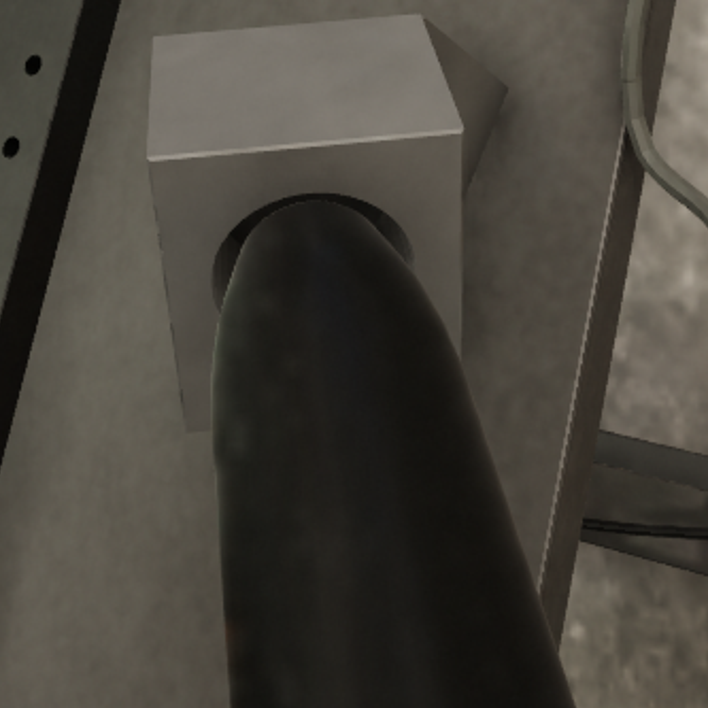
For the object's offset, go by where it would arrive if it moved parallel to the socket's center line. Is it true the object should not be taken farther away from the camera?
No
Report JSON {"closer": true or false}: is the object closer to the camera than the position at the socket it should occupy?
{"closer": true}
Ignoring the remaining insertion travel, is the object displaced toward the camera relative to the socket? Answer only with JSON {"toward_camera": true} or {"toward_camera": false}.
{"toward_camera": true}
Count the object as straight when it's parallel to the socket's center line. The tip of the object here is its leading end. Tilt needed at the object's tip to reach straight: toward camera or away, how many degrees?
Away, 1.6°
